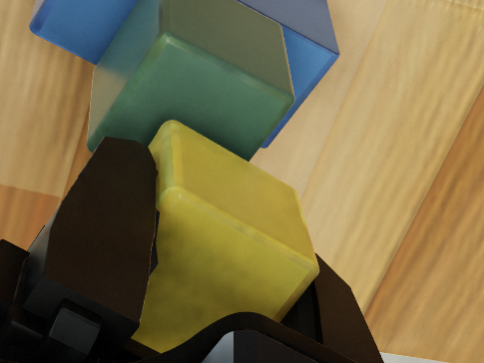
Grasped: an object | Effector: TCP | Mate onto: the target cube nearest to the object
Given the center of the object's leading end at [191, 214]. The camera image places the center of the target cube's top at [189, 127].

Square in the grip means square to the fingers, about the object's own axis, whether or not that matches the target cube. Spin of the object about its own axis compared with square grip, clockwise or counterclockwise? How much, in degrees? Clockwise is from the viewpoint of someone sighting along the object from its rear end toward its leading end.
1° clockwise
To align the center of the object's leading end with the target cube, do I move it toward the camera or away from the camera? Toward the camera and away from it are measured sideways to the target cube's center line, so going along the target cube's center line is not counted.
toward
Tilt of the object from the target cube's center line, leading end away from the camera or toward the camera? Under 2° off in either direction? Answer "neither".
away
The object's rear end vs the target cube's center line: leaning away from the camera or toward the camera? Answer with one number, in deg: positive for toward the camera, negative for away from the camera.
11
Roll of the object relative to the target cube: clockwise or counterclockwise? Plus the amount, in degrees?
2° clockwise
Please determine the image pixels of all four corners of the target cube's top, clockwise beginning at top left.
[163, 32], [298, 101], [213, 212], [83, 152]
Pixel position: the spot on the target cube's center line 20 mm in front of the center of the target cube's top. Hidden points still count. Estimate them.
[191, 192]
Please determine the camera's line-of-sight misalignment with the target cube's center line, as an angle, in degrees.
34
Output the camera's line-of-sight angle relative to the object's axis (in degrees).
28
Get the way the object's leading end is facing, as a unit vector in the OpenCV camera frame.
[-0.02, -0.38, 0.92]
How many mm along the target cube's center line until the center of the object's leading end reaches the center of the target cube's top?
9.1 mm
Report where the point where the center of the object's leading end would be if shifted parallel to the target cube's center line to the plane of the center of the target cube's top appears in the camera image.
[190, 185]
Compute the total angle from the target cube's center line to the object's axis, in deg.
11
